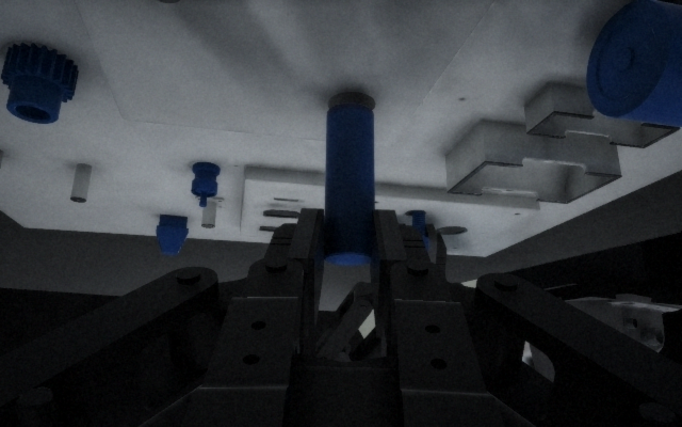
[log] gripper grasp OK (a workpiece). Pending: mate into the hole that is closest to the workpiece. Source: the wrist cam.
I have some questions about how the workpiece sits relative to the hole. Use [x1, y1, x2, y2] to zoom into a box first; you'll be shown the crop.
[270, 10, 540, 280]
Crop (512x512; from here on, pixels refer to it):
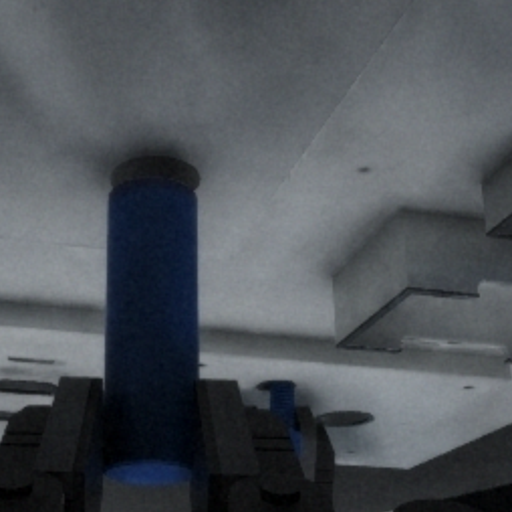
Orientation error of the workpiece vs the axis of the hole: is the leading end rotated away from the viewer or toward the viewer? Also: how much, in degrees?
0 deg
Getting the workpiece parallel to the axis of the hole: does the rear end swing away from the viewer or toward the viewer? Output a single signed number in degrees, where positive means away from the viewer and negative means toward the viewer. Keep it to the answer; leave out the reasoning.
0
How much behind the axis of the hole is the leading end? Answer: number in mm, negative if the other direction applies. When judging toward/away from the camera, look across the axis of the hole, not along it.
-5.8
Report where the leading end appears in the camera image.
(152, 197)
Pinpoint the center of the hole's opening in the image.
(155, 180)
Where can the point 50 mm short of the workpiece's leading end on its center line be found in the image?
(149, 473)
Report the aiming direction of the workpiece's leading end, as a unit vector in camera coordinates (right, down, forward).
[0.02, -0.95, 0.30]
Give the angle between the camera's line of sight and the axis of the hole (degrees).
60 deg
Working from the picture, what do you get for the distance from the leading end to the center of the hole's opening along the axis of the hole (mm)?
6.8 mm
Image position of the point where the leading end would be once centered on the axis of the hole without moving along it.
(155, 213)
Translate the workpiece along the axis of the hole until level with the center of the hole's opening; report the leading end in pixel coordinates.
(152, 164)
